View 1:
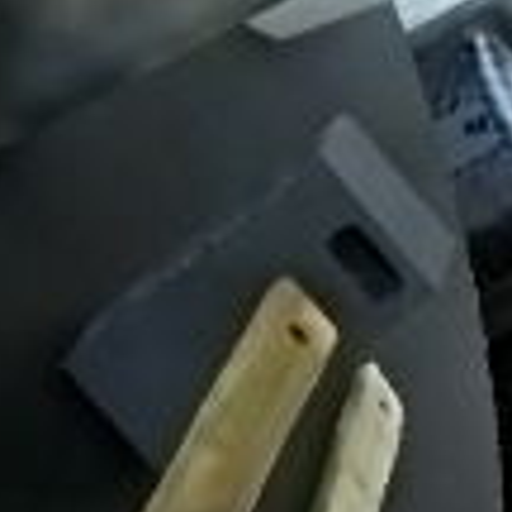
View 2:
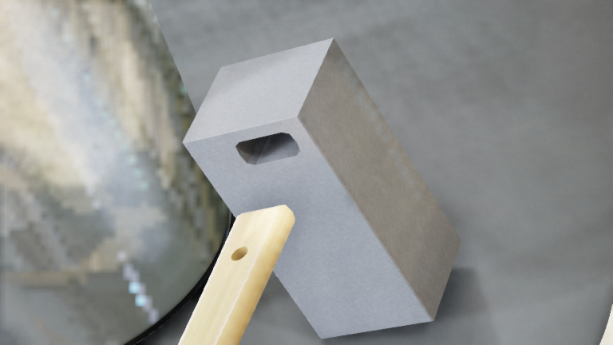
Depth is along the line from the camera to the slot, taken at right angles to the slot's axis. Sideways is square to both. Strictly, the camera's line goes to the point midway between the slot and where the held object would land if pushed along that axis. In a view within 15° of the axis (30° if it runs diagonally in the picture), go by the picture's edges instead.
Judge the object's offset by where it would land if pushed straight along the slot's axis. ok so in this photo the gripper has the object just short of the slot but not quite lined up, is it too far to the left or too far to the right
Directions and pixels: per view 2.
too far to the right
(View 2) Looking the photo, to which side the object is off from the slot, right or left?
Right
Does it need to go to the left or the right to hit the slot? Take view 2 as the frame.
left
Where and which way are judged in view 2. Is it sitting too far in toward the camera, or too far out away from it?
Too far out away from it
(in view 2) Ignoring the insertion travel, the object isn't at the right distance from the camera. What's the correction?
Bring it closer to the camera.
